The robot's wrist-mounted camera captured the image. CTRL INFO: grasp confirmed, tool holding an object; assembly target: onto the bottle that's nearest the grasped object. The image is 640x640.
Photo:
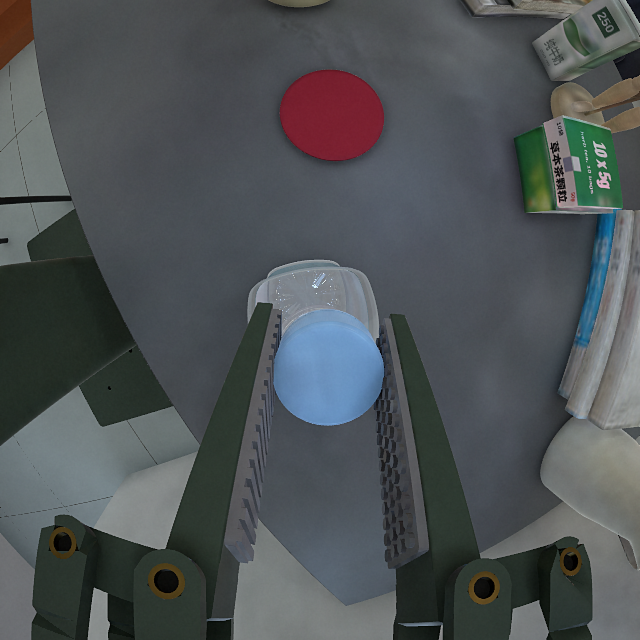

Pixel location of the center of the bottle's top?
[318, 348]
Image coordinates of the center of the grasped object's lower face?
[326, 356]
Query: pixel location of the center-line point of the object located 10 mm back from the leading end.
[327, 367]
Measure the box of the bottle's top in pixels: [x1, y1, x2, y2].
[274, 305, 361, 388]
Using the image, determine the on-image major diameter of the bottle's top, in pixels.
87
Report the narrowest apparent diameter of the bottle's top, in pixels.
81
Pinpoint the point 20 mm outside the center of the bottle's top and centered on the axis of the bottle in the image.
[322, 367]
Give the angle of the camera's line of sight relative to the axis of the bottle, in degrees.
18
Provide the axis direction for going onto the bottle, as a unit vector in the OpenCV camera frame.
[-0.07, -0.22, 0.97]
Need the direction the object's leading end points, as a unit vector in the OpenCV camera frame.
[-0.01, -0.20, 0.98]
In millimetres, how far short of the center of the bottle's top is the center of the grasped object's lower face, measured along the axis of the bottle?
19.5 mm
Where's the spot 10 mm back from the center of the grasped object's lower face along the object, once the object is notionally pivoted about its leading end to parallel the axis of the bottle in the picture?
[329, 367]
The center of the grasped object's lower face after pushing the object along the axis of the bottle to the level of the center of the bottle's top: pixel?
[322, 340]
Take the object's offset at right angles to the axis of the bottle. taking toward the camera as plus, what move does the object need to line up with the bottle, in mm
-3.0 mm
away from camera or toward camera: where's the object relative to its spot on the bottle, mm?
toward camera, 3.0 mm
